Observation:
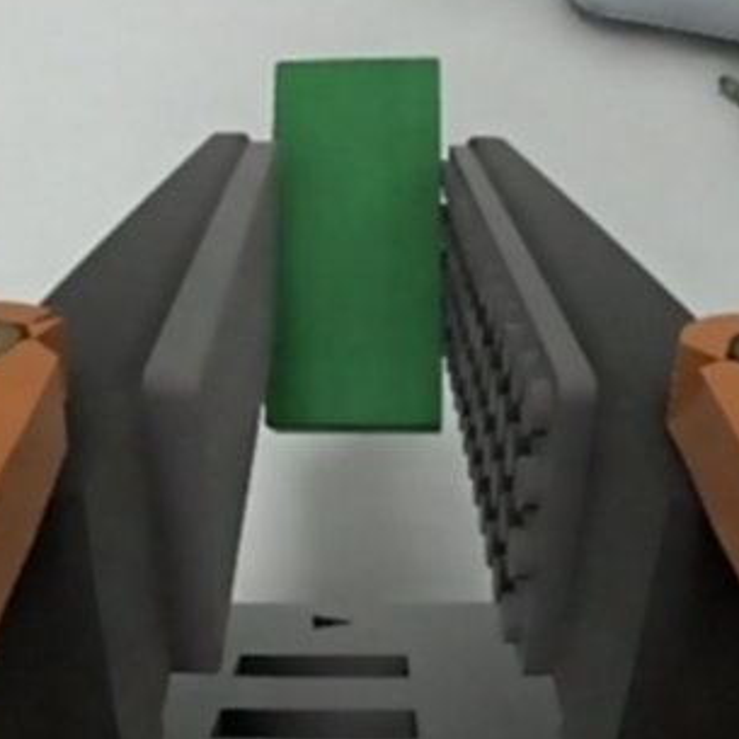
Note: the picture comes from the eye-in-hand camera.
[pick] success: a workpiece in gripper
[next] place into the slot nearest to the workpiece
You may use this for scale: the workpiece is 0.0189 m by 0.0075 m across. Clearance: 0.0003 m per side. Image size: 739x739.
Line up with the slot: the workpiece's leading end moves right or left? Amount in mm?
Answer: 3.8 mm left
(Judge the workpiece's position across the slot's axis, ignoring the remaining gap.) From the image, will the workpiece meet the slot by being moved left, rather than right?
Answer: Yes
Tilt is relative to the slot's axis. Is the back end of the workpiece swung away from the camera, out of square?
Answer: Yes
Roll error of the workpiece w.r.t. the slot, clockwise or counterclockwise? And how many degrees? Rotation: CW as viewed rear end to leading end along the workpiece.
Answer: 5 degrees clockwise
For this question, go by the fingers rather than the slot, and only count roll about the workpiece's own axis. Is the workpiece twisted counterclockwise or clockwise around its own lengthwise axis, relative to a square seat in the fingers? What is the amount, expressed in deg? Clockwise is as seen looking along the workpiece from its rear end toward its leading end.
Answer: 6 degrees clockwise
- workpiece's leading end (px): (354, 431)
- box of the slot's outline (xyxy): [231, 654, 410, 677]
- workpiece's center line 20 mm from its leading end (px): (357, 252)
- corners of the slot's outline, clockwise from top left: (239, 654), (407, 654), (410, 677), (231, 676)
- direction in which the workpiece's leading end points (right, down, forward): [-0.01, 1.00, -0.10]
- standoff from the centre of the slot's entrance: 26.6 mm
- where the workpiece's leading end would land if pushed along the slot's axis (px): (355, 666)
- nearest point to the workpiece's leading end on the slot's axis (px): (320, 431)
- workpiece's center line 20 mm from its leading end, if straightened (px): (354, 245)
